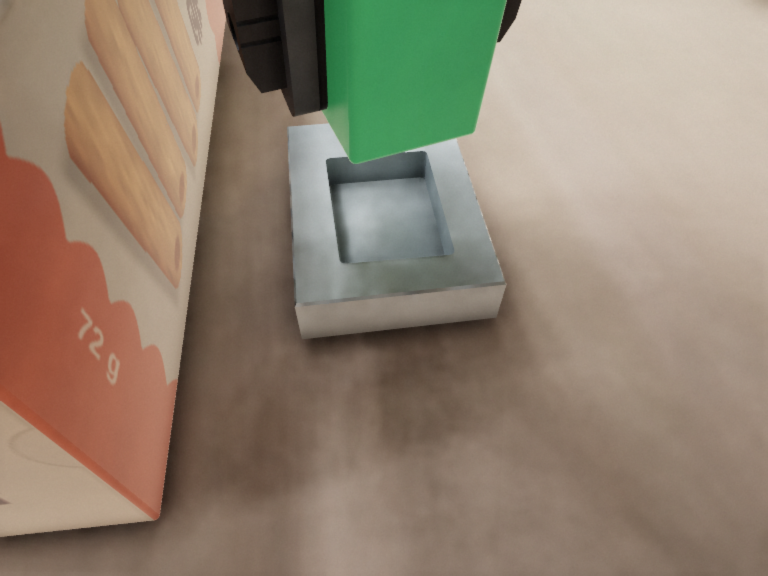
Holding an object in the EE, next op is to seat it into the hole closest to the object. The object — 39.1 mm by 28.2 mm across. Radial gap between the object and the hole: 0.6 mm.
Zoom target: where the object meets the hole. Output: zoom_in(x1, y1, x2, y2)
zoom_in(200, 0, 630, 430)
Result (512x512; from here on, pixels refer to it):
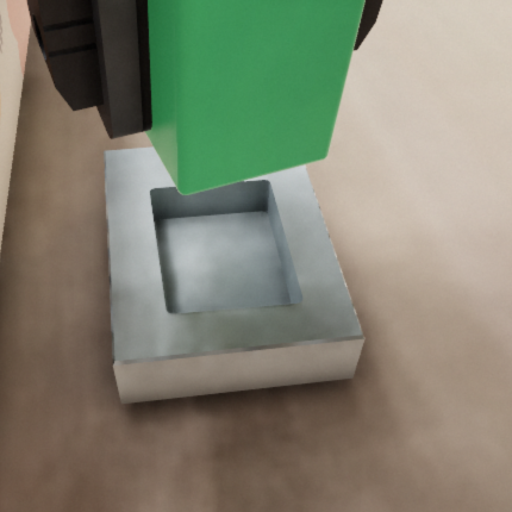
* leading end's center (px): (211,110)
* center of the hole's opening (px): (221,241)
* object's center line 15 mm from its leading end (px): (214,33)
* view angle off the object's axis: 52°
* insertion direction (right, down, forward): [0.00, 0.60, 0.80]
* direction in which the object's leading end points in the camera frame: [-0.04, 0.53, 0.85]
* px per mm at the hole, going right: 4.4
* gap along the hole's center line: 33 mm
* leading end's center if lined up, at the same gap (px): (222,108)
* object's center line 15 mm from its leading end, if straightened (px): (210,28)
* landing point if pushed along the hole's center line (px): (212,243)
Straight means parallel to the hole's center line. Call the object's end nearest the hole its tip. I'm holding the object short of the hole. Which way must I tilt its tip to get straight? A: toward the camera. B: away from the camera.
A
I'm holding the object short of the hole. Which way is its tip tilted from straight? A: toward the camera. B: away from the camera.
B
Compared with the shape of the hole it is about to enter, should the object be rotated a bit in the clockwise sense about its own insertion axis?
Yes
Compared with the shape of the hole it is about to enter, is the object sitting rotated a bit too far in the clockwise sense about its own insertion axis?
No
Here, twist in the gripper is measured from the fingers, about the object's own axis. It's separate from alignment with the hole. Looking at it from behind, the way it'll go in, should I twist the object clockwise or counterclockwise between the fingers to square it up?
clockwise
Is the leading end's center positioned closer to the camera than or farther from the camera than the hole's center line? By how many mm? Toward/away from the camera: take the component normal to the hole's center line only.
closer, 1 mm
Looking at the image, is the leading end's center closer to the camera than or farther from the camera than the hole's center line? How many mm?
closer, 1 mm
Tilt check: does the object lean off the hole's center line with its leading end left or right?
left
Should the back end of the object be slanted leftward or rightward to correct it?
It should be slanted leftward.
